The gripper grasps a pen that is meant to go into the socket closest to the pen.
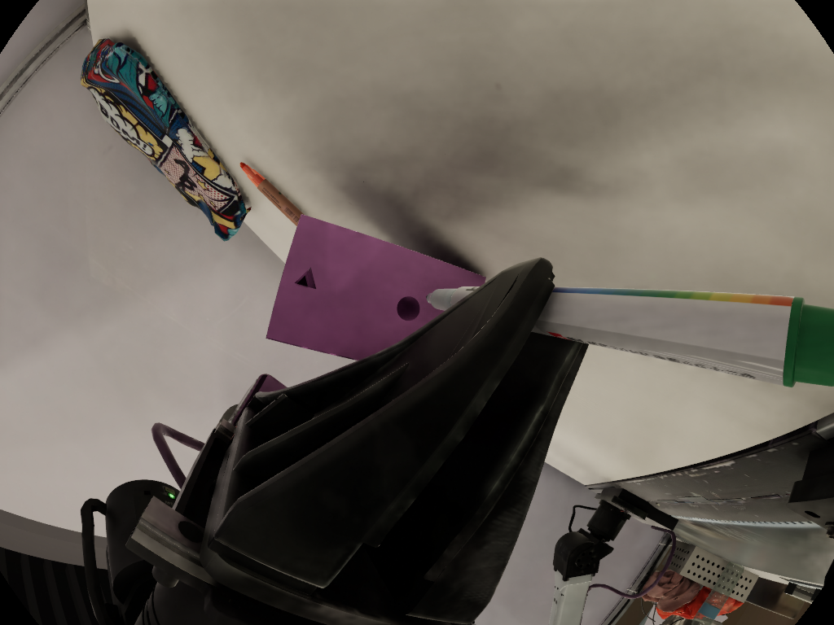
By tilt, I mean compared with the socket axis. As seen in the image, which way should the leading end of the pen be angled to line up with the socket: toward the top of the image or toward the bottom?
bottom
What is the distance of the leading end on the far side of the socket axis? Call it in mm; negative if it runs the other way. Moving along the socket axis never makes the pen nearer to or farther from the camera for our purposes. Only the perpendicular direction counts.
6.1
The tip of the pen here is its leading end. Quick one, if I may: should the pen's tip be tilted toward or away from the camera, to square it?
Toward
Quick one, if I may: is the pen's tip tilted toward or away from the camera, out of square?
Away
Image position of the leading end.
[428, 297]
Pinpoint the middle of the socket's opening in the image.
[408, 308]
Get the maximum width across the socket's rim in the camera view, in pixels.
24
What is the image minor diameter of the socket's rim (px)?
23
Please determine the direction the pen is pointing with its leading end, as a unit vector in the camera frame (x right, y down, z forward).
[-0.33, -0.08, 0.94]
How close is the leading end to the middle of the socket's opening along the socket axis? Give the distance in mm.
7.2 mm
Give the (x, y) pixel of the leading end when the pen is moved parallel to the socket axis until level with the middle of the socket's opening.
[421, 298]
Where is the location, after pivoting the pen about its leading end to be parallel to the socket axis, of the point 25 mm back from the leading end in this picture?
[457, 296]
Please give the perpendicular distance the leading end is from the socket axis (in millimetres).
7.5
